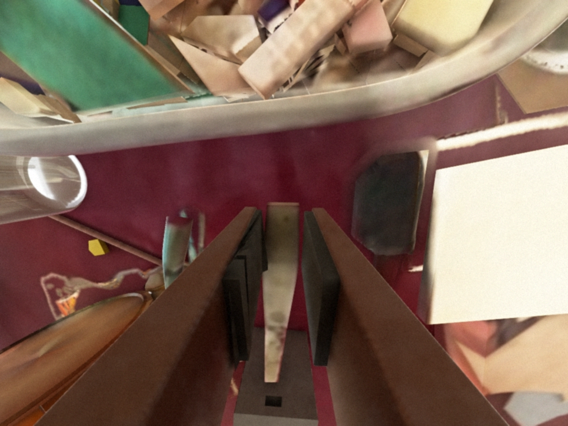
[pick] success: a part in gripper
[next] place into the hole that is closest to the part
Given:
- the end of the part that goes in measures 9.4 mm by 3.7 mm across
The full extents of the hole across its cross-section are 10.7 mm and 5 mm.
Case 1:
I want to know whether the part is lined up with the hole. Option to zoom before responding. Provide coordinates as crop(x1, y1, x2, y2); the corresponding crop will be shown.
crop(220, 310, 320, 410)
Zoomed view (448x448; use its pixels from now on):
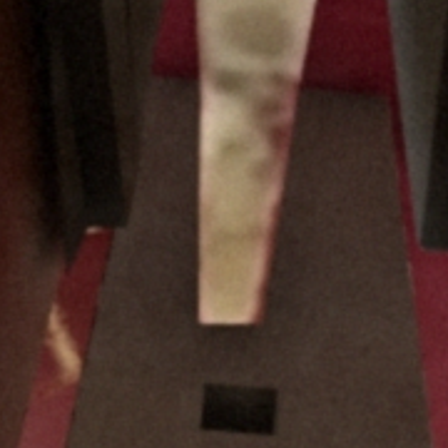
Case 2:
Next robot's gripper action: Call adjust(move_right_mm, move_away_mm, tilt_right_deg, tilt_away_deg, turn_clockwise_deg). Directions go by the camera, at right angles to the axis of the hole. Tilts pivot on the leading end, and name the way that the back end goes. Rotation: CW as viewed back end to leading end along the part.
adjust(2.7, -2.6, 1, 8, 2)
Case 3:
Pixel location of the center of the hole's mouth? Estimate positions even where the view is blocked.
(240, 408)
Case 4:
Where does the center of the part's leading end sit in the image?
(231, 306)
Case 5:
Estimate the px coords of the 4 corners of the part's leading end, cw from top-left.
(201, 289), (262, 291), (262, 324), (198, 322)
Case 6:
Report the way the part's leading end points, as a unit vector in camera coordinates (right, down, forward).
[-0.06, 0.94, 0.35]
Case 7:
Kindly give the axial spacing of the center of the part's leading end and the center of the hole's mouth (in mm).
14.4 mm
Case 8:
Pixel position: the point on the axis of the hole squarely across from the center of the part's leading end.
(248, 331)
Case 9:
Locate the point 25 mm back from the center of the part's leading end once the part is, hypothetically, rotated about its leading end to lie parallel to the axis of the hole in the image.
(245, 164)
